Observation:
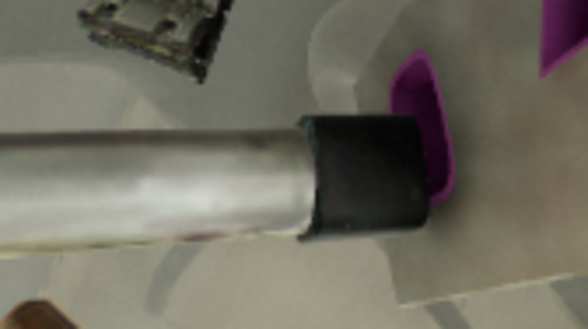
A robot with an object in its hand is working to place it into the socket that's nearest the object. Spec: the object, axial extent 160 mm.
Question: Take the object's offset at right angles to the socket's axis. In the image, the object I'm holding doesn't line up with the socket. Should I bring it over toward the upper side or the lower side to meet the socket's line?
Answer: upper

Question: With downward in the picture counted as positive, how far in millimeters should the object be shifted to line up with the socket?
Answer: -5.2 mm

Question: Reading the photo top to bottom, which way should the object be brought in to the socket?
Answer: Toward the top

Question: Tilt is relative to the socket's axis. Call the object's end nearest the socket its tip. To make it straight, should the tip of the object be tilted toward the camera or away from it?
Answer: The tip should be tilted 5° toward the camera.

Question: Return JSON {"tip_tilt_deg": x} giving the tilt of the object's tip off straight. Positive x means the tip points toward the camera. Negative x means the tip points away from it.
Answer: {"tip_tilt_deg": -5}

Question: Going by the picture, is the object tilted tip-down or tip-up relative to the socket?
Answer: tip-down

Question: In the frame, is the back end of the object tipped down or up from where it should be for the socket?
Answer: up

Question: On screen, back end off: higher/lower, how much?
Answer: Higher, 5°

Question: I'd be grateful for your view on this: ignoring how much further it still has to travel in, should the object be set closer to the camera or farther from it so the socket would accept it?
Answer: closer

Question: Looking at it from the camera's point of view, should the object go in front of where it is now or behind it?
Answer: front
